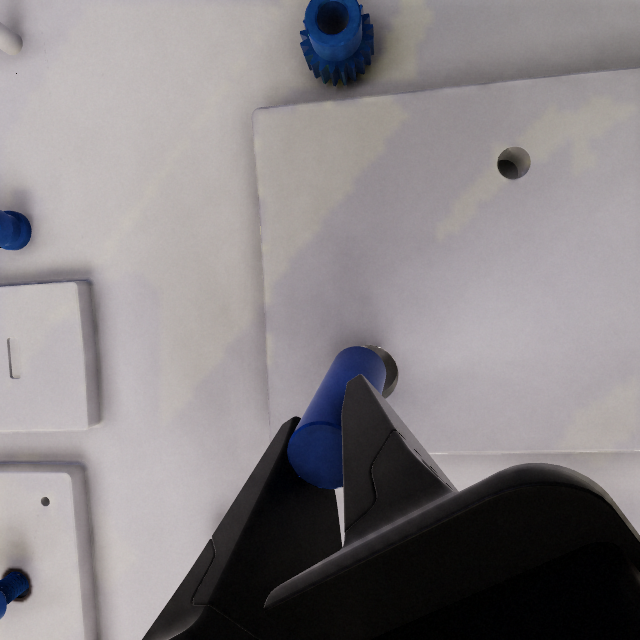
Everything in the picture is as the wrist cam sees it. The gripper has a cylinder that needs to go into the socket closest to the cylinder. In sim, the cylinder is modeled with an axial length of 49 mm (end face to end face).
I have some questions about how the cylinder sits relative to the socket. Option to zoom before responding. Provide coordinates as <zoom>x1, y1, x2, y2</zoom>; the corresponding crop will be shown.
<zoom>270, 270, 450, 450</zoom>
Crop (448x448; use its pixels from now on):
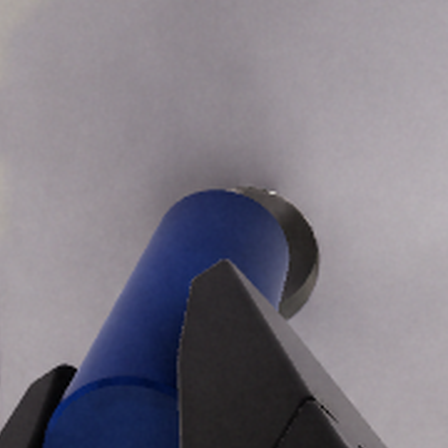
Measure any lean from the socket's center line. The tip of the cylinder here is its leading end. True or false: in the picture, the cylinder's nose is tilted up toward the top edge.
True
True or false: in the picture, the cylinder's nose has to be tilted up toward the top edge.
False
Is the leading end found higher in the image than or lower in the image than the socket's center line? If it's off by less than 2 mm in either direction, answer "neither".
neither
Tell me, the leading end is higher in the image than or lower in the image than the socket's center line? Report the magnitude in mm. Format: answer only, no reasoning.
higher, 1 mm
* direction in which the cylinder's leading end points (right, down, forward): [0.22, -0.26, 0.94]
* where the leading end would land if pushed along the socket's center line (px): (223, 247)
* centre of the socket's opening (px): (245, 260)
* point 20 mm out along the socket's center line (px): (237, 292)
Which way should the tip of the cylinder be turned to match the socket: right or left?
Left
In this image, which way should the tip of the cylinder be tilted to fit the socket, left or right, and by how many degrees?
Left, 4.5 degrees
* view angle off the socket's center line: 9.8°
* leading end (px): (221, 251)
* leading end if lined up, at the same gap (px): (244, 263)
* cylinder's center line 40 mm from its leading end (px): (157, 412)
